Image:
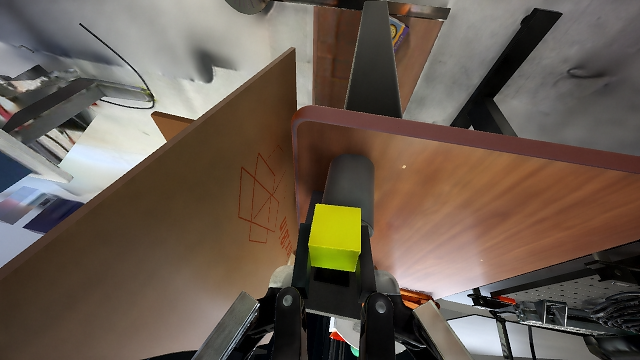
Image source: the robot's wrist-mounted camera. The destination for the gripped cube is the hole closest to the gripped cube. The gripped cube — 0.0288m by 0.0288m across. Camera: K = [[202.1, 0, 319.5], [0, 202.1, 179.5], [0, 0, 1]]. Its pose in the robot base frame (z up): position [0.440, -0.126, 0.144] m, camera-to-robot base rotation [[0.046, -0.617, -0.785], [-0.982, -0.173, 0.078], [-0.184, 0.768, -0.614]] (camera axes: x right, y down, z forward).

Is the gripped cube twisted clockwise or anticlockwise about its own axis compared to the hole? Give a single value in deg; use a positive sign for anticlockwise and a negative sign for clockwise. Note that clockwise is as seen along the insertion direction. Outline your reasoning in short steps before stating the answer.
Across its leading end, its midline runs from (314, 245) to (355, 250)
Matched to the hole, that would run from (314, 244) to (355, 251)
So it's rolled about 2° anticlockwise
Answer: 2
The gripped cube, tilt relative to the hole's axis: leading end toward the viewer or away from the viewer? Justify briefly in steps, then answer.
Leading end at (334, 248)
30 mm back along its center line: (336, 225)
If it were straight, that would be at (336, 229)
The difference has a component of 4.0 px away from the viewer
At about 1.58 px/mm, that's 4.0 / 1.58 = 2.5 mm
Its rear end leans asin(2.5 / 30) = 5° that way, so its leading end points toward the viewer
Answer: Toward
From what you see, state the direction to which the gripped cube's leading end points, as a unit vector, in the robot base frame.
[-0.99, -0.08, 0.08]
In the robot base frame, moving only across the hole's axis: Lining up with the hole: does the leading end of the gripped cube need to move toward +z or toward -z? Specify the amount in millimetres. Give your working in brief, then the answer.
Move to the right ≈ 0.2 mm, along [0.07, -1.00, -0.05]
Move away from the viewer ≈ 2.8 mm, along [0.00, 0.05, -1.00]
z: 0.2 × -0.05 + 2.8 × -1.0 = -2.8 mm
Answer: -z, 2.8 mm
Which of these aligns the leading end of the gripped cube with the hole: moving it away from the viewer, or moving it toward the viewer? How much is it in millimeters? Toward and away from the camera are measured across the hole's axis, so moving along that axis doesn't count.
Away, 2.8 mm
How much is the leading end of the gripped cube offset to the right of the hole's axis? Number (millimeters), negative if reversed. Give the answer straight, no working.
-0.2
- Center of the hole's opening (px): (333, 264)
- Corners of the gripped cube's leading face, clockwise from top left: (317, 227), (355, 232), (355, 272), (310, 266)
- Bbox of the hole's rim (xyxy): [312, 245, 352, 287]
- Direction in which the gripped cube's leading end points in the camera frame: [0.02, 0.69, 0.72]
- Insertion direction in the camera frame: [0.02, 0.63, 0.78]
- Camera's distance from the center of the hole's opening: 19.4 cm
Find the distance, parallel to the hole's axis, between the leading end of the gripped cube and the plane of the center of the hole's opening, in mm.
Hard to tell from this far: probably 31 to 51 mm. A closer look would settle it.
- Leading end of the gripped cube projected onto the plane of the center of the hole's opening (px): (332, 268)
